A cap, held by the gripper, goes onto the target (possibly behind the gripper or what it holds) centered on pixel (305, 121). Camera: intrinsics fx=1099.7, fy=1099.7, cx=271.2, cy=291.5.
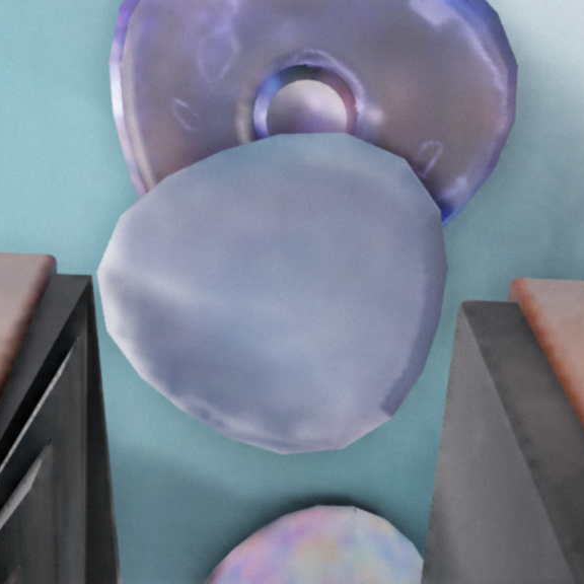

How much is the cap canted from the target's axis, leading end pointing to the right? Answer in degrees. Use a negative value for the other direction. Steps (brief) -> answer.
Leading end at (280, 292)
10 mm back along its center line: (286, 367)
If it were straight, that would be at (285, 372)
The difference has a component of 1.2 px to the right
At about 19.94 px/mm, that's 1.2 / 19.94 = 0.1 mm
Its rear end leans asin(0.1 / 10) = 1° that way, so its leading end points to the left
Answer: -1
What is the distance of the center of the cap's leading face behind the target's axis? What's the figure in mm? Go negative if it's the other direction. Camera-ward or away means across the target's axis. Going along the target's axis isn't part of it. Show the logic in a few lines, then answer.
Leading end at (280, 292), target at (305, 121)
Gap along the axis ≈ 1.9 mm
Pushed straight on, it lands at (280, 279)
Its miss has a component of 153.7 px away from the viewer
Scale that way ≈ 16.22 px/mm
Offset = 153.7 / 16.22 = 9.5 mm
Answer: 9.5
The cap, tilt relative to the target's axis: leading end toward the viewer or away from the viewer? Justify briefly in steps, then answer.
Leading end at (280, 292)
10 mm back along its center line: (286, 367)
If it were straight, that would be at (285, 372)
The difference has a component of 5.0 px toward the viewer
At about 17.66 px/mm, that's 5.0 / 17.66 = 0.3 mm
Its rear end leans asin(0.3 / 10) = 2° that way, so its leading end points away from the viewer
Answer: away
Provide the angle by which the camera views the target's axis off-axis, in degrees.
15°
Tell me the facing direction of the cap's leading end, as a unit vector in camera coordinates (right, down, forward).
[-0.02, -0.38, 0.93]
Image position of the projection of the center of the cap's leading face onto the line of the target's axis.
(307, 130)
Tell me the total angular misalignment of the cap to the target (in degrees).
2°
